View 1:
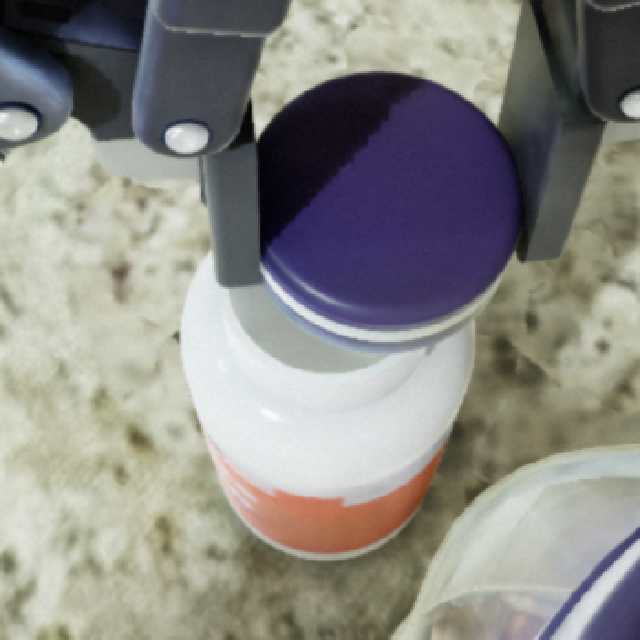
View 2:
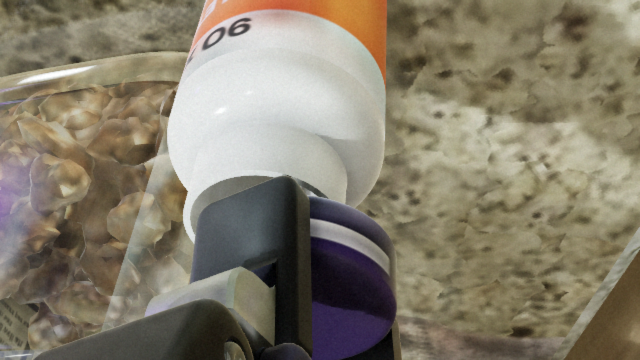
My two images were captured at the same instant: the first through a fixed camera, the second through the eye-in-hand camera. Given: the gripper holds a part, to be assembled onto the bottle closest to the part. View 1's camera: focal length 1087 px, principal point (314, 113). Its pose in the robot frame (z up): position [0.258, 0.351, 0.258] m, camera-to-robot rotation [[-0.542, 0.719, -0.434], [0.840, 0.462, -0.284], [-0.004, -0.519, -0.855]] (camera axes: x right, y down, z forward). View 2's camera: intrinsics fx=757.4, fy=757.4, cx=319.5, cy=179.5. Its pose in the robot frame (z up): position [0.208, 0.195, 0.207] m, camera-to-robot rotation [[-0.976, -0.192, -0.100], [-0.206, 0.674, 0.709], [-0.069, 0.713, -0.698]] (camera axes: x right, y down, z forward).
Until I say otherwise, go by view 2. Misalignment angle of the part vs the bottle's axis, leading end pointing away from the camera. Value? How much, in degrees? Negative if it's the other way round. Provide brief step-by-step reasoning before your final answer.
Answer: If it were straight, the part would be seen about 52° from end-on
It's seen about 53° from end-on
Its tail end leans 53 - 52 = 1° away from the camera, so its leading end points towards the camera
=> -1
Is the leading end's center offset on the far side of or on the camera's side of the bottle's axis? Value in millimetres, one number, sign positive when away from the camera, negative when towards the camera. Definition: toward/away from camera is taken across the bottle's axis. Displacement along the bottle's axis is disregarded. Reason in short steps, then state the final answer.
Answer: View 2: leading end at (302, 255), bottle at (263, 226)
View 1: leading end at (377, 228), bottle at (328, 274)
Let g be the gap along the axis, d the offset away from view 2's camera, and s the offset to the right in view 2
s ≈ 9.0 mm
In view 2 it looks 4.8 mm out along the axis: 0.76 g + 0.64 d - 0.02 s = 4.8
In view 1 it looks 7.4 mm across the axis (right is positive): 0.9 d + 0.45 s = 7.4
Solving: g = 3.4 mm, d = 3.7 mm
=> 3.7
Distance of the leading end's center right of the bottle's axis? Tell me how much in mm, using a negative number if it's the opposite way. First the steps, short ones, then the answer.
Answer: Leading end at (302, 255), bottle at (263, 226)
Gap along the axis ≈ 3.3 mm
Pushed straight on, it lands at (303, 243)
Its miss has a component of 42.1 px right
Scale that way ≈ 4.7 px/mm
Offset = 42.1 / 4.7 = 9.0 mm
=> 9.0
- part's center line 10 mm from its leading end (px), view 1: (382, 199)
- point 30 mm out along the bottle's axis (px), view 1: (330, 183)
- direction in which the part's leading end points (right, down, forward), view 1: [-0.02, 0.51, 0.86]
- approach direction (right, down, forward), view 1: [0.00, 0.52, 0.86]
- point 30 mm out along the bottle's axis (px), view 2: (243, 350)
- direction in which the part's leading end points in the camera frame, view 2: [0.07, -0.73, 0.68]
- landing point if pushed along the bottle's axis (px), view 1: (376, 237)
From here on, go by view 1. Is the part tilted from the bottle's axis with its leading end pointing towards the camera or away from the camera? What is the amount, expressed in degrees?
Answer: 1 deg away
